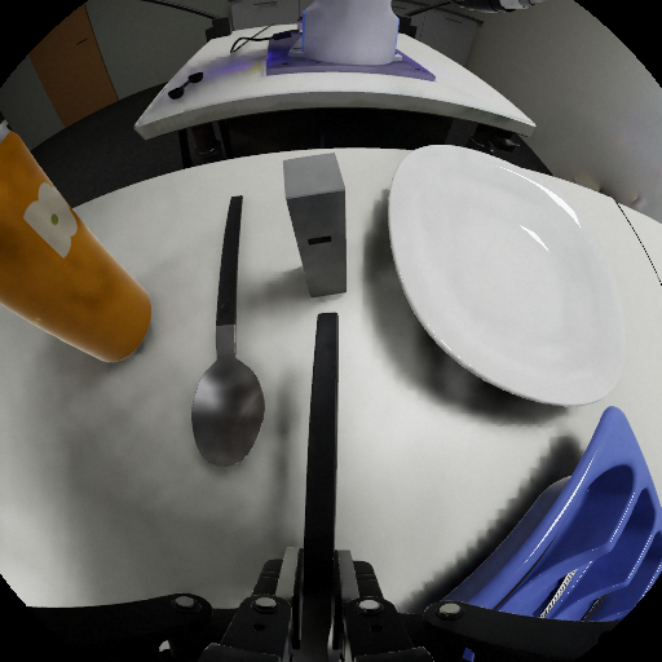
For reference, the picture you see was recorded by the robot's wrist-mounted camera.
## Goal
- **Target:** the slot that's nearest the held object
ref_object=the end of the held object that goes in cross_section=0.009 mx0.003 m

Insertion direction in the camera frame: [-0.15, -0.92, 0.35]
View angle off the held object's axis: 64 degrees

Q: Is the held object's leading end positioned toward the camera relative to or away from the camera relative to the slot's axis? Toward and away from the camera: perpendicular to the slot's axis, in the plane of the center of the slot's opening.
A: Away

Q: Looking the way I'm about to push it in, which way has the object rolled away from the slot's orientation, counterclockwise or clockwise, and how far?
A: Counterclockwise, 11°.

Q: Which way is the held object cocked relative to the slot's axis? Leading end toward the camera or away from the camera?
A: Away

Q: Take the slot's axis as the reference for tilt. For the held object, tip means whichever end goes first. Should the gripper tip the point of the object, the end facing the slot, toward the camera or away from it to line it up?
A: Toward the camera
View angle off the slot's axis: 51 degrees

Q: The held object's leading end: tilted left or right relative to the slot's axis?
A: Right

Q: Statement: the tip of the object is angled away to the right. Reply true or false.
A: true
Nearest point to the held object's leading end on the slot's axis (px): (330, 305)
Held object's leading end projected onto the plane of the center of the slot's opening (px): (318, 249)
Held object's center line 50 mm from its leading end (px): (322, 439)
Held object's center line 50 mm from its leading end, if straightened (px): (347, 438)

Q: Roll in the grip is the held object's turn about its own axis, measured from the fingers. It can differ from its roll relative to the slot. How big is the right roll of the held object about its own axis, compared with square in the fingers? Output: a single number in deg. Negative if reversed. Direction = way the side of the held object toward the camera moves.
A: -16
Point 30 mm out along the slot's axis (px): (329, 299)
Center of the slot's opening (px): (319, 240)
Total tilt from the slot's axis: 11 degrees
